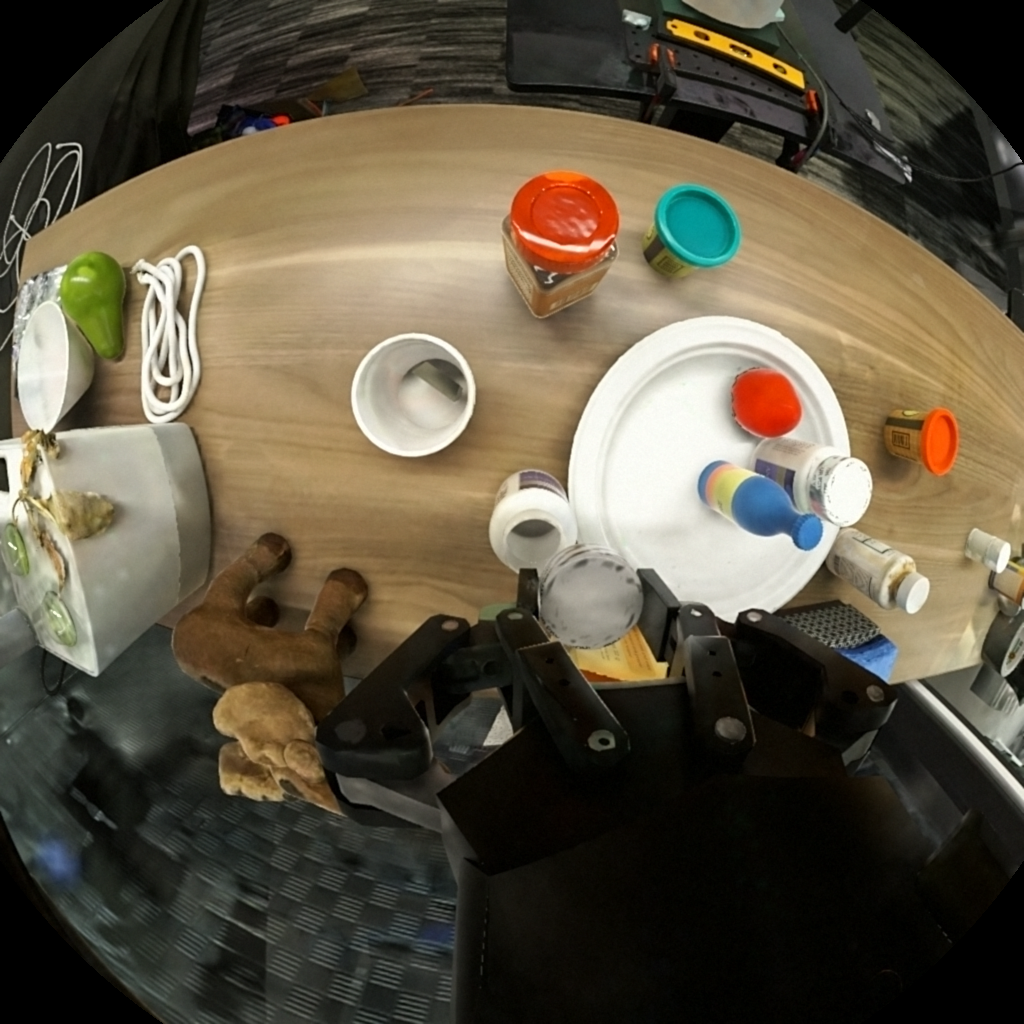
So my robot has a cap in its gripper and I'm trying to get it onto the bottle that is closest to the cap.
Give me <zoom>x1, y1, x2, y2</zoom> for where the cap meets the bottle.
<zoom>440, 460, 700, 720</zoom>
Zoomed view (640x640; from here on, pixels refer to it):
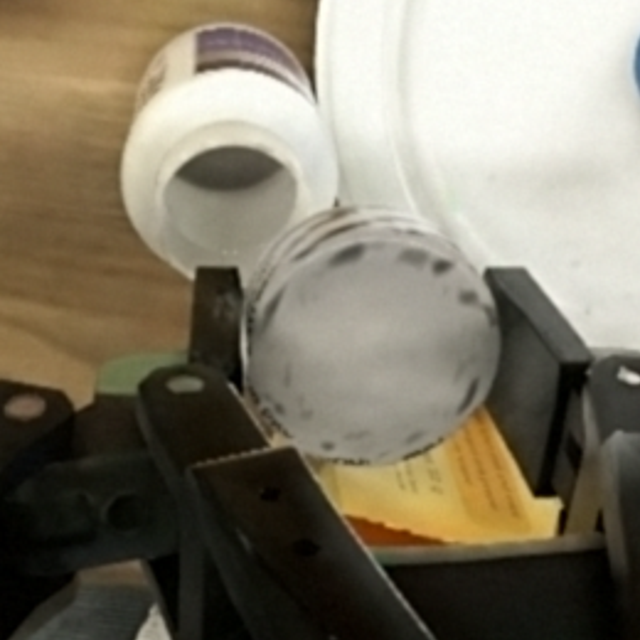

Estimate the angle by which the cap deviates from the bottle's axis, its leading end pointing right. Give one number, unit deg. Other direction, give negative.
-1.0

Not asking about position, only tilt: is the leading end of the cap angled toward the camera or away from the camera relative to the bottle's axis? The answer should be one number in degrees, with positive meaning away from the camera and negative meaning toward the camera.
4.9

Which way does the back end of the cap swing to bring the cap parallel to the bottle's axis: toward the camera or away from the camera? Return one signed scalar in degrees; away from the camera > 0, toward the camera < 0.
4.9

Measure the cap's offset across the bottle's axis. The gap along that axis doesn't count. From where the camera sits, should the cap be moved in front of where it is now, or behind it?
in front

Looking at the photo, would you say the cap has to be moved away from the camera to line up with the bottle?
No

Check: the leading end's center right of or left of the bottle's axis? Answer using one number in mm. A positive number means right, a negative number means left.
19
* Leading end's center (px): (359, 314)
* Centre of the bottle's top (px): (232, 216)
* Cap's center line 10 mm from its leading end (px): (368, 337)
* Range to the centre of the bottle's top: 20.2 cm
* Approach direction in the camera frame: [0.02, -0.27, 0.96]
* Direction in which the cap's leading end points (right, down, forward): [0.02, -0.19, 0.98]
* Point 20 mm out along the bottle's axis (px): (235, 256)
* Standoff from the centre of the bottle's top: 36 mm
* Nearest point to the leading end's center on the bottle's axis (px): (238, 294)
